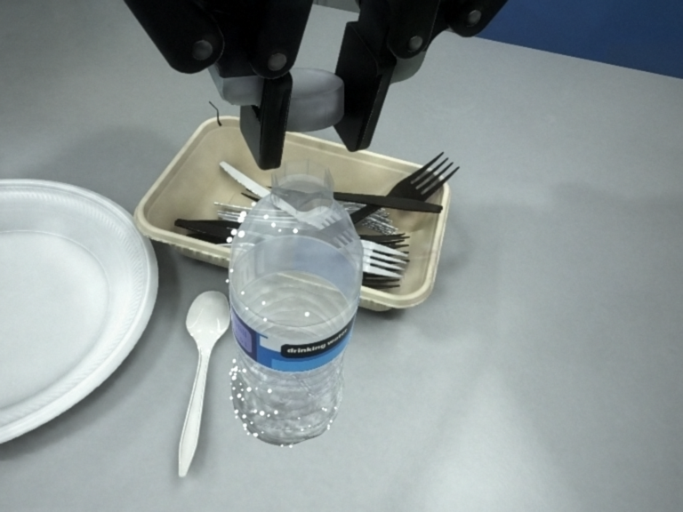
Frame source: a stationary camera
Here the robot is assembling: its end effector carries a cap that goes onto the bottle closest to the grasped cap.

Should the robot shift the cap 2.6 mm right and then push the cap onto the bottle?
No. Tilt the cap's upper end 6° right and 12° towards the camera, pivoting on its leading end. Then make that move, and guide it straight on.
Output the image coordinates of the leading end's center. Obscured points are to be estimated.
(300, 115)
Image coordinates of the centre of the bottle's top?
(303, 178)
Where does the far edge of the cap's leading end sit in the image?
(302, 100)
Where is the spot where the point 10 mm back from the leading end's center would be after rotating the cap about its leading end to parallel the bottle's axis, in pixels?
(302, 89)
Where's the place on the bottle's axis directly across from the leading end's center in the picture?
(308, 116)
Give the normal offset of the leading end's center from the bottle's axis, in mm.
2.6 mm
